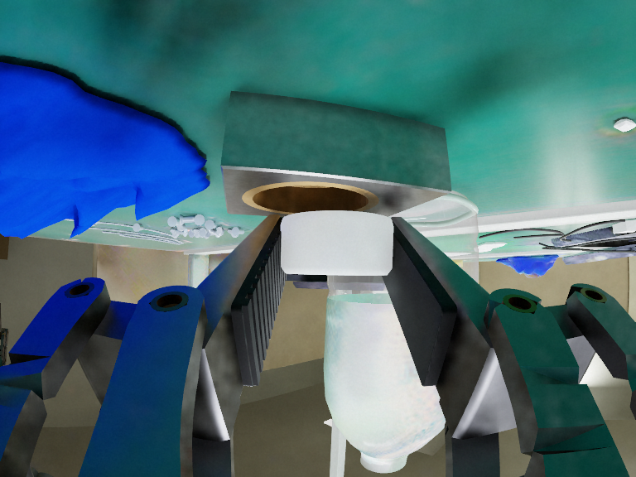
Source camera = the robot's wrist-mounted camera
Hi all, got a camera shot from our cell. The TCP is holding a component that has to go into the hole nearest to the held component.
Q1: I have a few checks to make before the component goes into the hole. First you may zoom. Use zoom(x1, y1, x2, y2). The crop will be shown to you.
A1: zoom(210, 70, 490, 350)
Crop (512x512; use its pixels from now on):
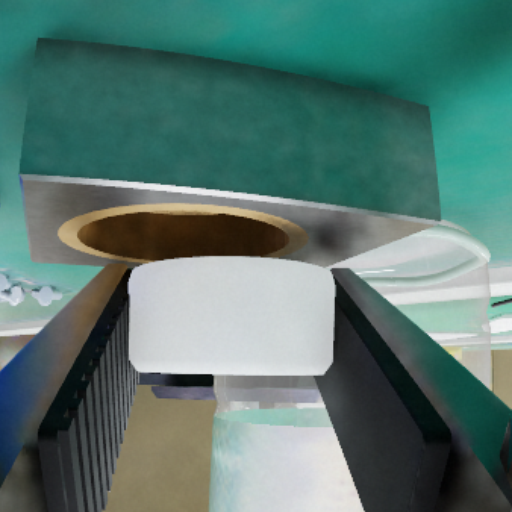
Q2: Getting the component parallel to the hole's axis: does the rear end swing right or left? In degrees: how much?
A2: 0.2° right
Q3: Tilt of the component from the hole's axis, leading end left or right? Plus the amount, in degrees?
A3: 0.2° right
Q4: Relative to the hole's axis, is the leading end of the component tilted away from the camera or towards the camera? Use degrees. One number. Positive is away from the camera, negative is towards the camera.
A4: -0.9
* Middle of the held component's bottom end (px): (231, 276)
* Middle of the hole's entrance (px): (183, 241)
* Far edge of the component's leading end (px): (228, 289)
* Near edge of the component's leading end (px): (237, 255)
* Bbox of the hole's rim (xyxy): [76, 210, 289, 262]
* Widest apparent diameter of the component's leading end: 204 px
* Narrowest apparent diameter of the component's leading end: 34 px
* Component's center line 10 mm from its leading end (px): (231, 333)
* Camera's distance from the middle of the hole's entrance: 9.7 cm
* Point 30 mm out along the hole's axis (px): (179, 415)
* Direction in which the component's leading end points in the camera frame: [0.02, -0.99, 0.11]
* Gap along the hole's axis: 6 mm
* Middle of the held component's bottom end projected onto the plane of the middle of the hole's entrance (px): (232, 244)
